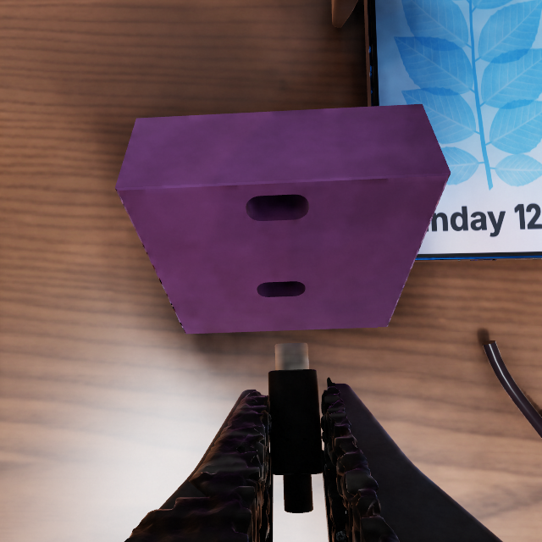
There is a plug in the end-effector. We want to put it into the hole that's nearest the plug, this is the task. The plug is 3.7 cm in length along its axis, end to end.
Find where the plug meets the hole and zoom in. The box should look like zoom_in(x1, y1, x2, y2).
zoom_in(110, 170, 440, 500)
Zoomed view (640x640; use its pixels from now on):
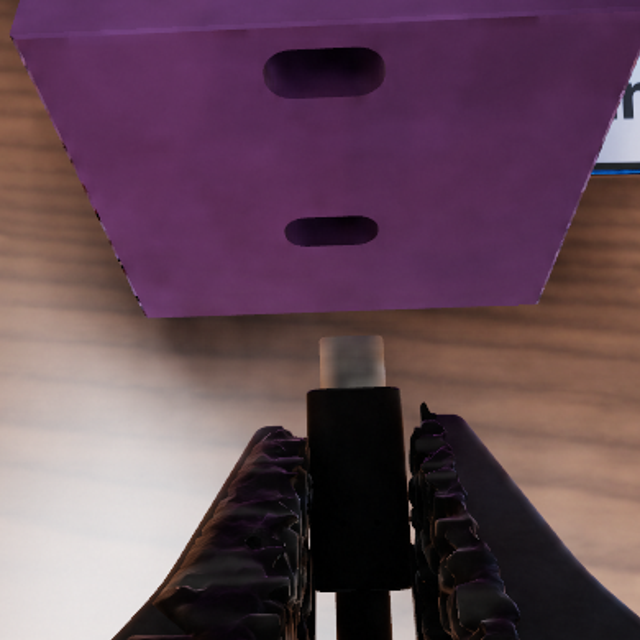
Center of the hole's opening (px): (331, 231)
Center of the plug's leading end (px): (350, 337)
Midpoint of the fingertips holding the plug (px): (357, 464)
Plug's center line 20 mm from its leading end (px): (358, 503)
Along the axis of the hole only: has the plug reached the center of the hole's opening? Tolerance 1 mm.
No
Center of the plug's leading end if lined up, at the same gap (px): (335, 331)
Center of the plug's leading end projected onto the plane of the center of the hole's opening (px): (346, 238)
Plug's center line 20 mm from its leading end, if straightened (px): (358, 497)
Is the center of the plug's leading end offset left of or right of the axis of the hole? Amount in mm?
2 mm right
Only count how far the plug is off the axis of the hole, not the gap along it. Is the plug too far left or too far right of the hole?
right
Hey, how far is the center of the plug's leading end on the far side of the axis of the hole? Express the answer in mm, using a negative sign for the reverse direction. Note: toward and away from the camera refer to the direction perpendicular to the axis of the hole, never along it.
+2
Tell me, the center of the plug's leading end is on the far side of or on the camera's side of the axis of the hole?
Far side
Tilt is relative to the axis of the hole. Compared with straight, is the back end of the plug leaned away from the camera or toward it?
Away from the camera
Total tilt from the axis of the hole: 15°
